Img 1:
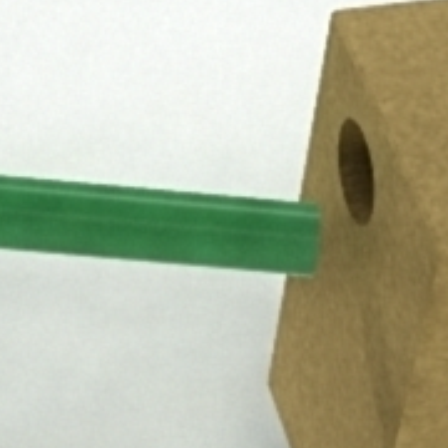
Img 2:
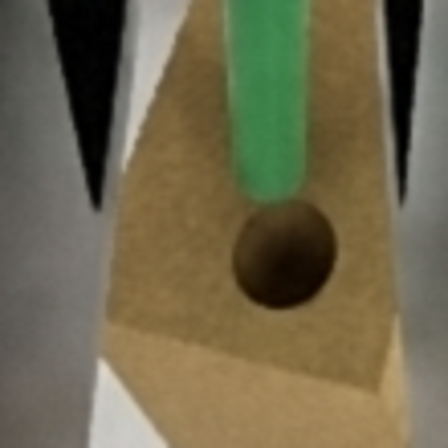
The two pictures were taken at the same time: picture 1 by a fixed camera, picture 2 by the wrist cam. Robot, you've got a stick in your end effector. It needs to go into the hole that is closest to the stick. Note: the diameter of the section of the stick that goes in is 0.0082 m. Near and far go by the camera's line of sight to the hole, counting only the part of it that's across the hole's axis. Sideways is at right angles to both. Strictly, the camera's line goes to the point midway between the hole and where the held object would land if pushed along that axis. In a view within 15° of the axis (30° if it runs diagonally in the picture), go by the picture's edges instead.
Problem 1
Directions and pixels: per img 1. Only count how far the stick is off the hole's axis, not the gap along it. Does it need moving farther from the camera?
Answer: No.

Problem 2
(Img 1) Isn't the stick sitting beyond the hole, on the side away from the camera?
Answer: Yes

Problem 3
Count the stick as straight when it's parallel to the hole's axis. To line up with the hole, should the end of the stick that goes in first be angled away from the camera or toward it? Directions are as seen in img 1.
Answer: away

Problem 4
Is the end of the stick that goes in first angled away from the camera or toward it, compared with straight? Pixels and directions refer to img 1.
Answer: toward

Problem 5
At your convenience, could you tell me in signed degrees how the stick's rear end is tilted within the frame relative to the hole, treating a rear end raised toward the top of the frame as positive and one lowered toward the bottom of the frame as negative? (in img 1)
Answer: +12°

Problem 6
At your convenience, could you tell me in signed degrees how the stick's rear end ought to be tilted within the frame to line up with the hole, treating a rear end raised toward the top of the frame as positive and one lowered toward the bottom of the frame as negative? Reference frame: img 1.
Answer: -12°

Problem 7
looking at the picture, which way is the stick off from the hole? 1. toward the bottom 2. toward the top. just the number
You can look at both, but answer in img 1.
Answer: 1

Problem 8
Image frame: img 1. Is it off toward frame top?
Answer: No

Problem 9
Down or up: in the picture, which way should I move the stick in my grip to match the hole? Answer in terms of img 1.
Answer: up
